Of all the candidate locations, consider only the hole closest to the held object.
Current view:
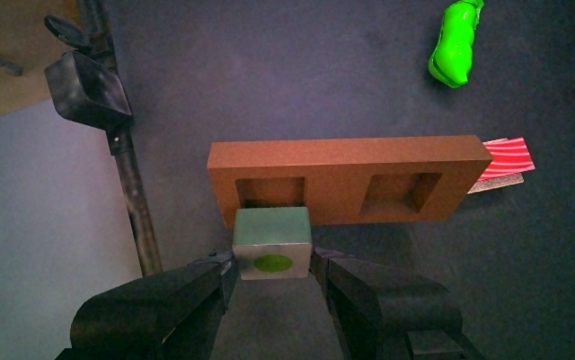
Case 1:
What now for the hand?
Move the held object 7.6 mm nearer to the camera. Then slide it straight in.
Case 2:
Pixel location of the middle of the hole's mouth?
(273, 200)
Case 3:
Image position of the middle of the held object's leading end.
(273, 227)
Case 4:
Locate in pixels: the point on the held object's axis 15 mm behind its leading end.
(273, 251)
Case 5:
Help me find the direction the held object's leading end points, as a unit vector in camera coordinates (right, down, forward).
[-0.04, -0.73, 0.68]
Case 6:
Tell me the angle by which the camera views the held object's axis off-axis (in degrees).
57°
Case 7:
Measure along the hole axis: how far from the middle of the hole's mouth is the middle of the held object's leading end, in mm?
13.0 mm
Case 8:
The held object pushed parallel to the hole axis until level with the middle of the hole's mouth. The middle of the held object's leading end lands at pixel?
(273, 208)
